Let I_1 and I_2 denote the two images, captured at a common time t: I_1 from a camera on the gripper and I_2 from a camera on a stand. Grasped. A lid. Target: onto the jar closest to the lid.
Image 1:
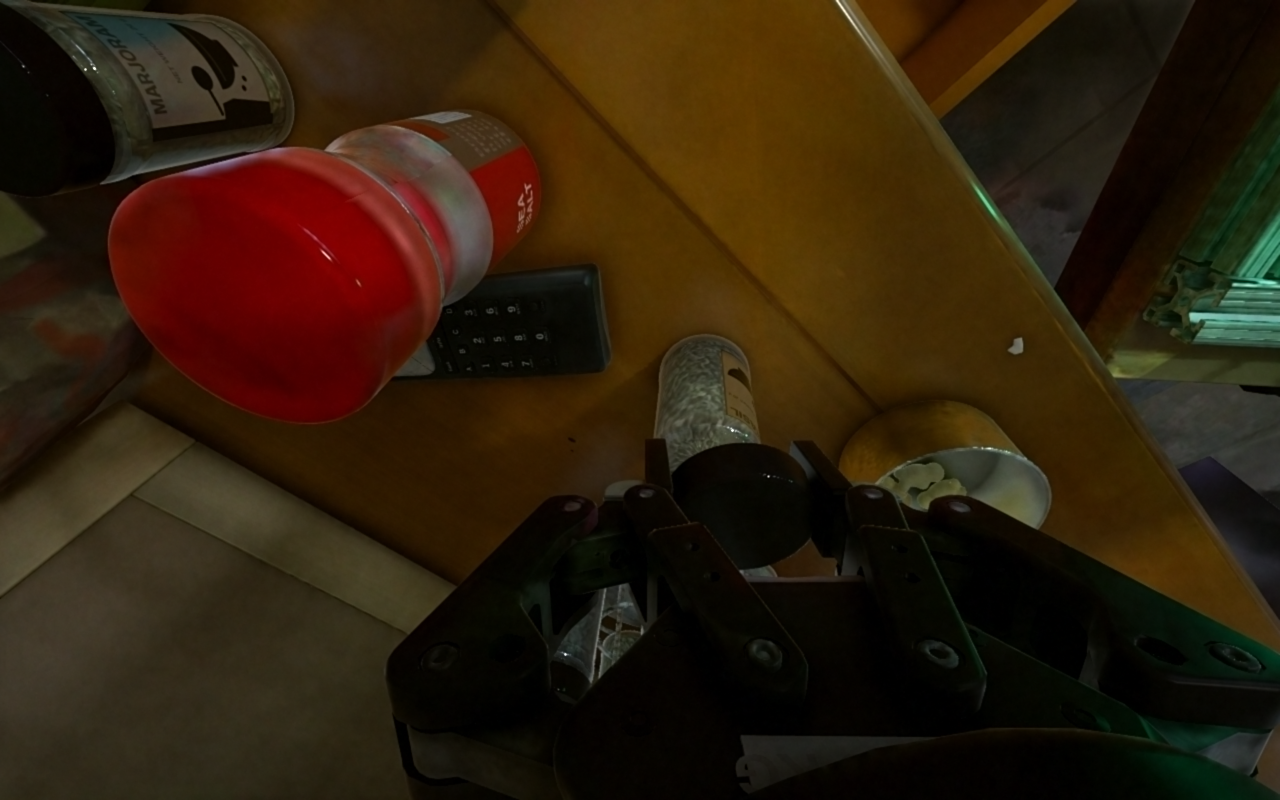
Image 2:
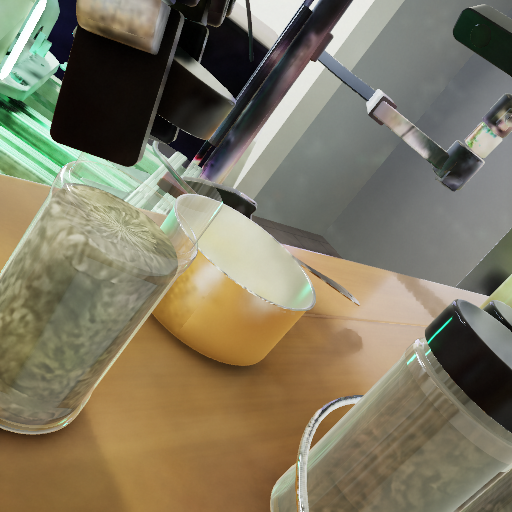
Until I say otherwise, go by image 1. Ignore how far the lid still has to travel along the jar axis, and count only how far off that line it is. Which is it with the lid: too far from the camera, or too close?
Too close to the camera, 15 mm.
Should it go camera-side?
No.
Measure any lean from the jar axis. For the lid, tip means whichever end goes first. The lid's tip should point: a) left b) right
b
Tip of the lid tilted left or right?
Left
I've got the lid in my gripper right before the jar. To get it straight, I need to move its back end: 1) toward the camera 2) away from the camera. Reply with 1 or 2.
1
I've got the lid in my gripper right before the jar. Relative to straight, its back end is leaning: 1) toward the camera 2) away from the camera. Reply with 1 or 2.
2
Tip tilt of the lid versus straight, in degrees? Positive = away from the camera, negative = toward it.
-4°
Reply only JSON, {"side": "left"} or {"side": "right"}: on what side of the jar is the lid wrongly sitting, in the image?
{"side": "right"}
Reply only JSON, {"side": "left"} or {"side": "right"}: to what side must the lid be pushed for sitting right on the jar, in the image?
{"side": "left"}
